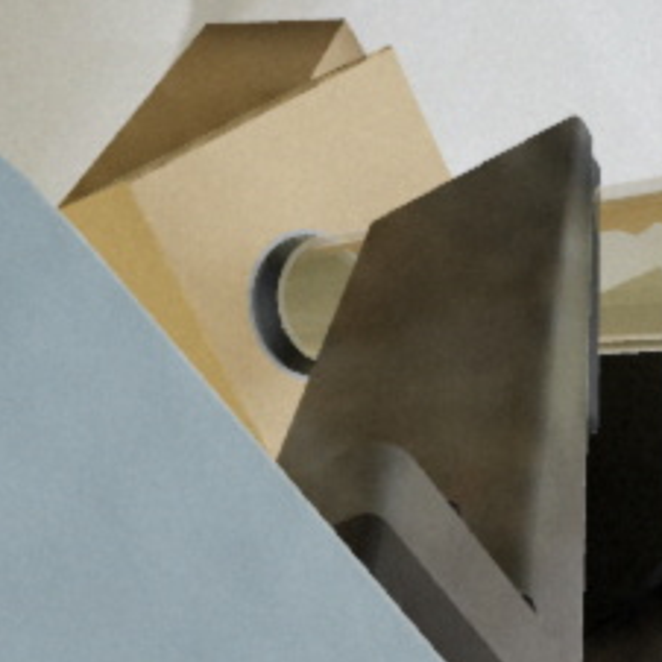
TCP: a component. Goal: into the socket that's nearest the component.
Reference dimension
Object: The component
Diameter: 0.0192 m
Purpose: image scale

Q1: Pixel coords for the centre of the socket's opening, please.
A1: (313, 305)

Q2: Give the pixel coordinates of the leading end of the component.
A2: (330, 299)

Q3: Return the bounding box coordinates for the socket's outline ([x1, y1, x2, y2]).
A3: [252, 234, 370, 377]

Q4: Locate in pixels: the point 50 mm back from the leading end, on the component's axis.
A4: (580, 272)

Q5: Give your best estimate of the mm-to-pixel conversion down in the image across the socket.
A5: 6.4

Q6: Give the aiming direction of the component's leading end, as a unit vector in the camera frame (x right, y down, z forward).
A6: [-0.61, 0.04, 0.79]

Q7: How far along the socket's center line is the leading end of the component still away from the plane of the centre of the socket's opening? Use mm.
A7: 9.4 mm

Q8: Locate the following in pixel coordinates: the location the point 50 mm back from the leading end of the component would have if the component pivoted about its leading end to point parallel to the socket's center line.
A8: (576, 246)

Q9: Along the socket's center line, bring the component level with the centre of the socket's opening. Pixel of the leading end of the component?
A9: (295, 307)

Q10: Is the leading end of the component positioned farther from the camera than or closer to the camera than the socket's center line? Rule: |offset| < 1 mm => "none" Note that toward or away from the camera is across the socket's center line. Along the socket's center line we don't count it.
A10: closer

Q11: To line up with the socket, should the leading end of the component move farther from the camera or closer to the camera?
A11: farther

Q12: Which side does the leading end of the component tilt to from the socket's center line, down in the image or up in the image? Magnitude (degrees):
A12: up, 4°

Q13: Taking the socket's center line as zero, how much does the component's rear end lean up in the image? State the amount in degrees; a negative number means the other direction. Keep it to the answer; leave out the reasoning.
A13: -4

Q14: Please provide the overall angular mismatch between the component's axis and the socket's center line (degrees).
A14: 4°
